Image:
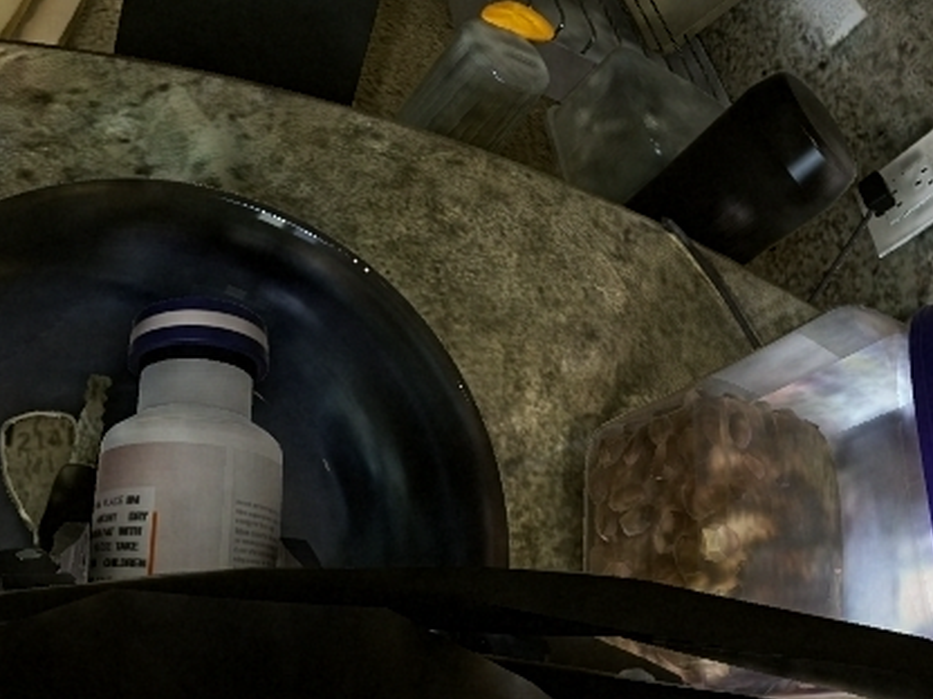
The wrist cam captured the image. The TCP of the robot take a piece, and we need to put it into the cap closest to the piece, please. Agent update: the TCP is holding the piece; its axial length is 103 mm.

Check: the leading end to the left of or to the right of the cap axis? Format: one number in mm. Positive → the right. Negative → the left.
-0.2
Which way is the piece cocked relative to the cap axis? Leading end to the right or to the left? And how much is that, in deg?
0°
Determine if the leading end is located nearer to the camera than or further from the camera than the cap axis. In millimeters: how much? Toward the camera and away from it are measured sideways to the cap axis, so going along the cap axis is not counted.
Further, 1.6 mm
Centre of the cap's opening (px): (197, 369)
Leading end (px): (196, 380)
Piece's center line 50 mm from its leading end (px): (184, 557)
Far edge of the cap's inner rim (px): (196, 391)
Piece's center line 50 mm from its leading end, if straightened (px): (185, 557)
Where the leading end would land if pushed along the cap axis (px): (196, 371)
